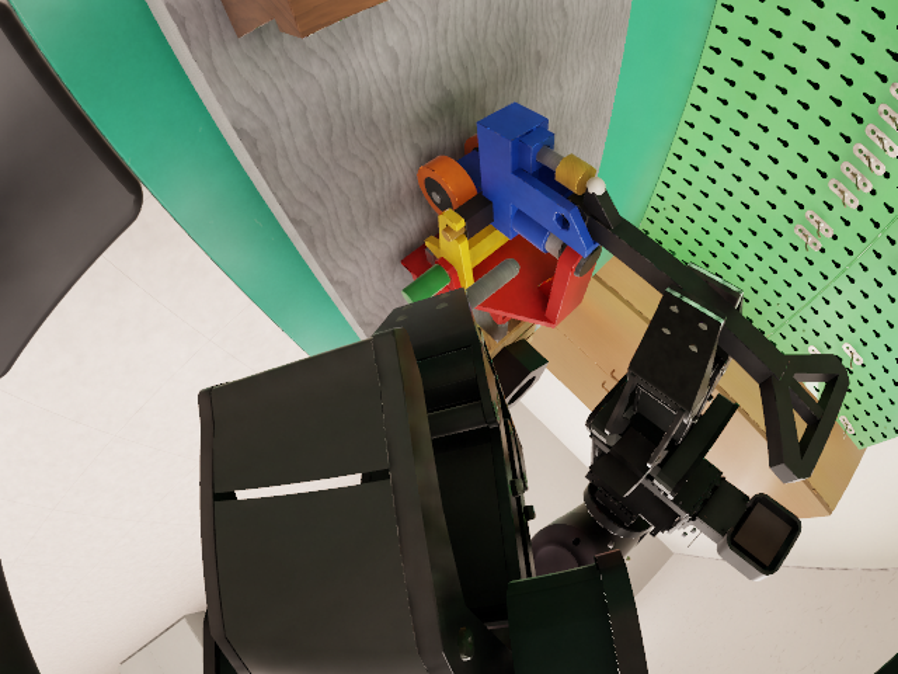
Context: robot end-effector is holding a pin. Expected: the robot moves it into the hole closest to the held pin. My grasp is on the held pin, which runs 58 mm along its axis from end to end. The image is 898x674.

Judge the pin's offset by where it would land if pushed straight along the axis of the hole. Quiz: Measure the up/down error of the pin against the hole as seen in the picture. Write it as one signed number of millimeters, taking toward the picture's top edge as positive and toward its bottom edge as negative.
-2.1 mm

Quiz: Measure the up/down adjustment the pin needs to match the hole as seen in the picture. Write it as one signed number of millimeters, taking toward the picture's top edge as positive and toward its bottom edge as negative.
+2.1 mm

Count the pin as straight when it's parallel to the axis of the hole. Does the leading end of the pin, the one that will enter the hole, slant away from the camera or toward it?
away

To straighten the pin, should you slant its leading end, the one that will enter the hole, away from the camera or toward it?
toward

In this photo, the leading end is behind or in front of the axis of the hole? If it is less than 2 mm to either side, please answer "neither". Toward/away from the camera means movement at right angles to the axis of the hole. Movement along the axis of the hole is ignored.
neither
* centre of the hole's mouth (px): (561, 221)
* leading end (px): (514, 264)
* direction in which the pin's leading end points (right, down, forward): [0.75, -0.60, 0.28]
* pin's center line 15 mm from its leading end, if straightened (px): (488, 284)
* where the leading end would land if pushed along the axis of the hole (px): (564, 225)
